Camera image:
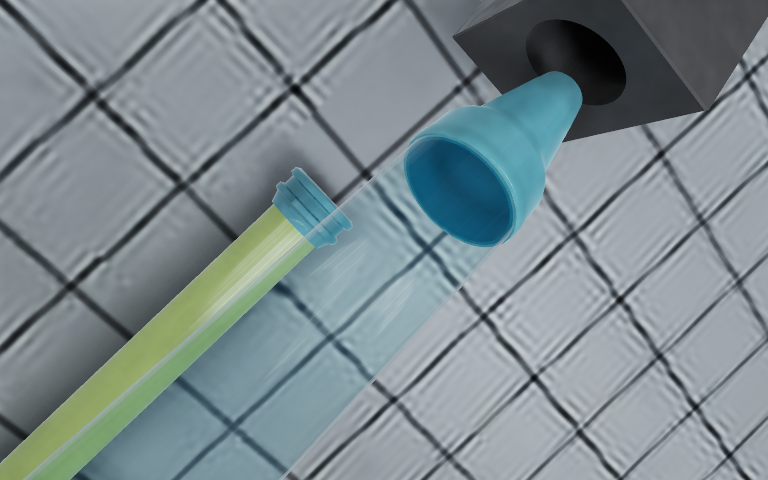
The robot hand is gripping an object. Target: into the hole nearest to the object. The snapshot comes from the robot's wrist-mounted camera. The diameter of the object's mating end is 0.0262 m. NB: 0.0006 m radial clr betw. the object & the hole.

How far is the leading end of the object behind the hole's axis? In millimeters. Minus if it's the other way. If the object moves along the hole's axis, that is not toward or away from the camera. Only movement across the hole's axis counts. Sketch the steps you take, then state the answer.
Leading end at (561, 91), hole at (574, 64)
Gap along the axis ≈ 4.0 mm
Pushed straight in, it lands at (569, 81)
Its miss has a component of 16.3 px away from the viewer
Scale that way ≈ 2.51 px/mm
Offset = 16.3 / 2.51 = 6.5 mm
So: 6.5

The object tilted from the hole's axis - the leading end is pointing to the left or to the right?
right

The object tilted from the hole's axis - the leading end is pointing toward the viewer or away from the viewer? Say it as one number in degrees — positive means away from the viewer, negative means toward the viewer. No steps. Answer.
12

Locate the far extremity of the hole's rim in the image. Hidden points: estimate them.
(554, 91)

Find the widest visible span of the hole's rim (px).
111 px

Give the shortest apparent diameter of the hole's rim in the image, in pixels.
71 px

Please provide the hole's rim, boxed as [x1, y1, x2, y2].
[525, 19, 626, 105]

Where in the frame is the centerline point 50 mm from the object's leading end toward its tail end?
(445, 203)

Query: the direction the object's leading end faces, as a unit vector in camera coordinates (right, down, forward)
[0.63, -0.59, 0.50]

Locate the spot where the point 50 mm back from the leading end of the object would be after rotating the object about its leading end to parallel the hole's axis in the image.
(453, 239)

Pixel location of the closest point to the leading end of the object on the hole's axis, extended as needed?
(566, 75)
